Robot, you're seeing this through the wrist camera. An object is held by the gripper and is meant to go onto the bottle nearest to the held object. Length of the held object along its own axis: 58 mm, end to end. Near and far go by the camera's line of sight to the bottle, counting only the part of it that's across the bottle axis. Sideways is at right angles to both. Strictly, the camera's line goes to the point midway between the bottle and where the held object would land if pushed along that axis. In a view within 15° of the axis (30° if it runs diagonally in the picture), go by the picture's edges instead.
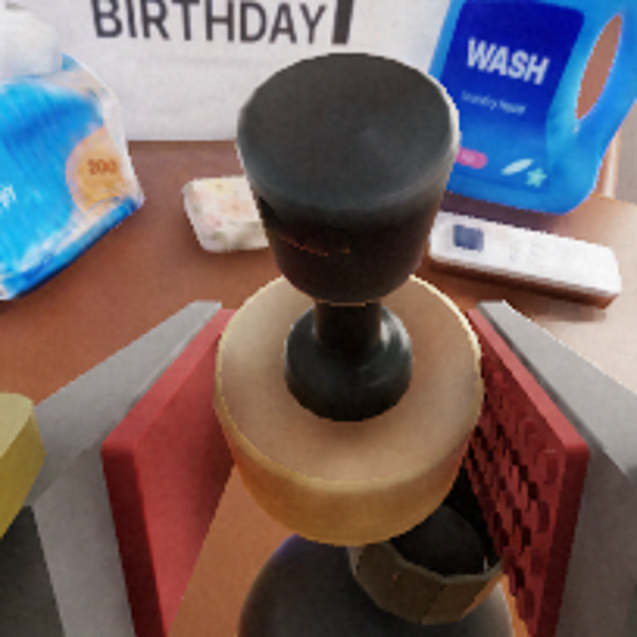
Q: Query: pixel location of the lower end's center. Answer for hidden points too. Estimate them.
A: (348, 441)
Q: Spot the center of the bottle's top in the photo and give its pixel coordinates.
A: (445, 507)
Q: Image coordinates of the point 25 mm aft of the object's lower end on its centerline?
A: (348, 352)
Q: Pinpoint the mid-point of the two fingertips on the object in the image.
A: (348, 375)
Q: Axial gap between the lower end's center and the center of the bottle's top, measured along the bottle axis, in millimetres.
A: 15.1 mm
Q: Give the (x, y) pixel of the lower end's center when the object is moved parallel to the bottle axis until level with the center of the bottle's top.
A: (335, 491)
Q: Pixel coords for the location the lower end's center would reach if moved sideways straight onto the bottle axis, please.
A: (470, 459)
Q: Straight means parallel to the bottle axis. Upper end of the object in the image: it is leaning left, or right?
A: left
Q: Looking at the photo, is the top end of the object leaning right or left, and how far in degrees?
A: Left, 4.7°
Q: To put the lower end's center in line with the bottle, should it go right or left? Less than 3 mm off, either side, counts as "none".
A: Right
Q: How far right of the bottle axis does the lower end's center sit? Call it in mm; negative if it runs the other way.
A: -20.2
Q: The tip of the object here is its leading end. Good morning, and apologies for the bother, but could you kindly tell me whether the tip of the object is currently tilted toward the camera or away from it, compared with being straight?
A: Away
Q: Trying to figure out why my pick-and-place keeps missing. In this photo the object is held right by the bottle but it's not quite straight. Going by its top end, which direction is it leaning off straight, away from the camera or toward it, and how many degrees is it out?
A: Toward the camera, 13.9°
